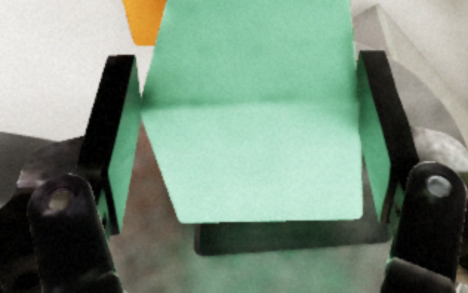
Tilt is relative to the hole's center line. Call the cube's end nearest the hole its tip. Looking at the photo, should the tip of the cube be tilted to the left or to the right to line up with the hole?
To the left.
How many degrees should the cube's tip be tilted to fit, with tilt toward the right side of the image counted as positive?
-4°
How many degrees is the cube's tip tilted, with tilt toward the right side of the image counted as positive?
4°
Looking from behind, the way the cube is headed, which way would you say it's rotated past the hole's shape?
Clockwise.
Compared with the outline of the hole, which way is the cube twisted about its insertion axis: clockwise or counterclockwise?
It's twisted clockwise.
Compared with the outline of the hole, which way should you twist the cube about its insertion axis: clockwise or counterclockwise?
Twist it counterclockwise.
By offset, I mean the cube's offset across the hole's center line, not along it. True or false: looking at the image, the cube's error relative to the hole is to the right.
False
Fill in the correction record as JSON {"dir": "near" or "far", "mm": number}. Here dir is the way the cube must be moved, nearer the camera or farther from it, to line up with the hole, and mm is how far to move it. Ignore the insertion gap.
{"dir": "near", "mm": 3.6}
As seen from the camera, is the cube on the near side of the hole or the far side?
far
